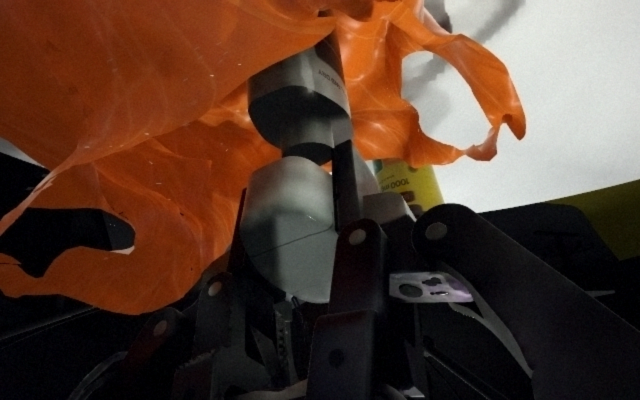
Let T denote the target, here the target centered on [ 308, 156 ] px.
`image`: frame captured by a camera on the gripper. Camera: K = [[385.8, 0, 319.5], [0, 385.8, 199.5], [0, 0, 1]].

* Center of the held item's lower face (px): [307, 211]
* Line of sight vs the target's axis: 61 degrees
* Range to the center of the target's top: 13.0 cm
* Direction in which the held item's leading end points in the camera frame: [-0.01, -0.68, 0.73]
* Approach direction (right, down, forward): [-0.11, -0.91, 0.39]
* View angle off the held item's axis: 45 degrees

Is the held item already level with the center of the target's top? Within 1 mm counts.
No
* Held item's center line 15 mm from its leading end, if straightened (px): [312, 255]
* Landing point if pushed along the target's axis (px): [303, 162]

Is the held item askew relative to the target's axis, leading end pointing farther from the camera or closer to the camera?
Farther

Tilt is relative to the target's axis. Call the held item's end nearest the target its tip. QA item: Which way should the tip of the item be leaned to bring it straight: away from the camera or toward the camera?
The tip should be leaned 24° toward the camera.

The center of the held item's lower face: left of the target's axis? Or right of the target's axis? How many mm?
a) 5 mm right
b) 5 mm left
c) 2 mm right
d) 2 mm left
d

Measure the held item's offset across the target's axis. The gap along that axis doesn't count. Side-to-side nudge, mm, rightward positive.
2 mm

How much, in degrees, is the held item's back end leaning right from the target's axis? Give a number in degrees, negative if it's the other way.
-5

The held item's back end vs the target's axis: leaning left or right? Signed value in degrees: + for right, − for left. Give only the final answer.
-5

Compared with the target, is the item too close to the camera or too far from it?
Too far

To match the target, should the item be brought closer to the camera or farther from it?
Closer
